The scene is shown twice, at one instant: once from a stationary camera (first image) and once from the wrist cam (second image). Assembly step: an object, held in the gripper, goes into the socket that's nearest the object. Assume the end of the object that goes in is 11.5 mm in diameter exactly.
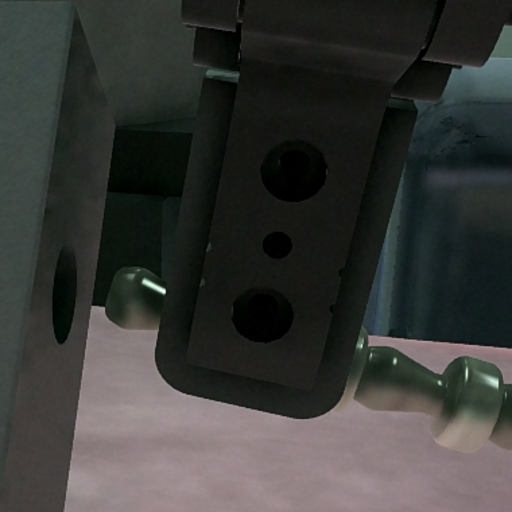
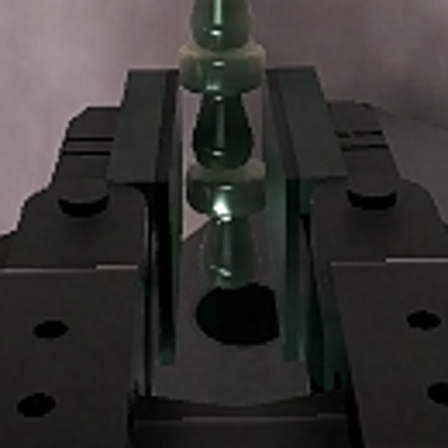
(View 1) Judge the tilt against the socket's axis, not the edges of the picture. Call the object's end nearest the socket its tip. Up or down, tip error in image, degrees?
Up 13°
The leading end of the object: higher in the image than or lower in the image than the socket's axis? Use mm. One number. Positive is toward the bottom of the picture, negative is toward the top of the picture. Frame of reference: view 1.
-1
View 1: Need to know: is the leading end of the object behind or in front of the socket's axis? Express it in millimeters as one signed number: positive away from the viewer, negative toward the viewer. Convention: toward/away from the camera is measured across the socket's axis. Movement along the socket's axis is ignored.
+2
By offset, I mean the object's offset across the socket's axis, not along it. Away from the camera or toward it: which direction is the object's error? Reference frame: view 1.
Away from the camera.
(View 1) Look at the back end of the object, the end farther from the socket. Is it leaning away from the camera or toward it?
Away
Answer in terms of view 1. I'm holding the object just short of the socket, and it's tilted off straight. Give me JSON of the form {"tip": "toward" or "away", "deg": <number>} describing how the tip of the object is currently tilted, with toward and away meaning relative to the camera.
{"tip": "toward", "deg": 6}
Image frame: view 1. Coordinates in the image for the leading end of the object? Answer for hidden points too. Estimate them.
(110, 291)
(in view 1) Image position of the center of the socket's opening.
(65, 293)
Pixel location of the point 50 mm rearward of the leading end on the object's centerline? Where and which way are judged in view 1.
(502, 410)
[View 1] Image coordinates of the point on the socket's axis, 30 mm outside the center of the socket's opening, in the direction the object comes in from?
(303, 310)
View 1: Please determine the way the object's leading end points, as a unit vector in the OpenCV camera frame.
[-0.94, -0.29, 0.16]
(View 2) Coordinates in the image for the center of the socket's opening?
(243, 313)
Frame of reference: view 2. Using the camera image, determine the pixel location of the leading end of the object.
(229, 280)
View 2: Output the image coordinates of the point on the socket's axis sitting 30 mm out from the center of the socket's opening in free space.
(245, 126)
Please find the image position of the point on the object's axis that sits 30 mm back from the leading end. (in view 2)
(226, 66)
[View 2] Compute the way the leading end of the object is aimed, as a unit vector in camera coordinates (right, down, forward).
[0.01, 0.97, 0.22]
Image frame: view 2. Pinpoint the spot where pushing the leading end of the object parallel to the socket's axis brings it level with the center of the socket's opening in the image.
(229, 313)
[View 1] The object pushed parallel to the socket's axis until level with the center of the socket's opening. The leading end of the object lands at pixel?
(68, 288)
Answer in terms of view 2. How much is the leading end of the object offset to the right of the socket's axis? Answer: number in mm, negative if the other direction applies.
-2
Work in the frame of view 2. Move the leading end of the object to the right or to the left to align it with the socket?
right
